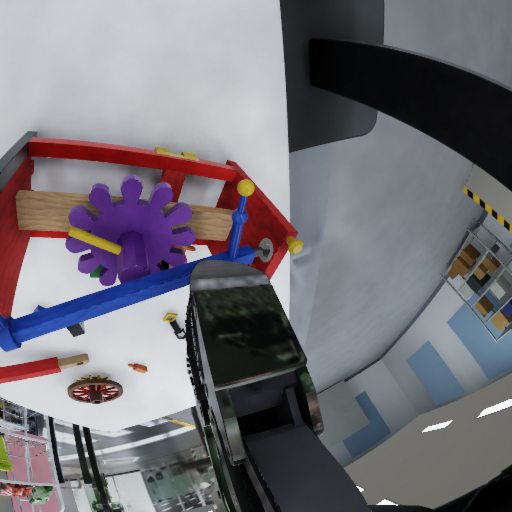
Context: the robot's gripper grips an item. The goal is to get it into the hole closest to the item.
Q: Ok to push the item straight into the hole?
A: No. Swing the item's tail end 17 degrees toward the top of the picture, pivoting on its leading end. Then guide it straight in.
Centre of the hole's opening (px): (265, 250)
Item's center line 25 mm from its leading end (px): (226, 261)
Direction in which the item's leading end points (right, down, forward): [0.78, -0.26, 0.57]
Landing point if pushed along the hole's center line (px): (266, 250)
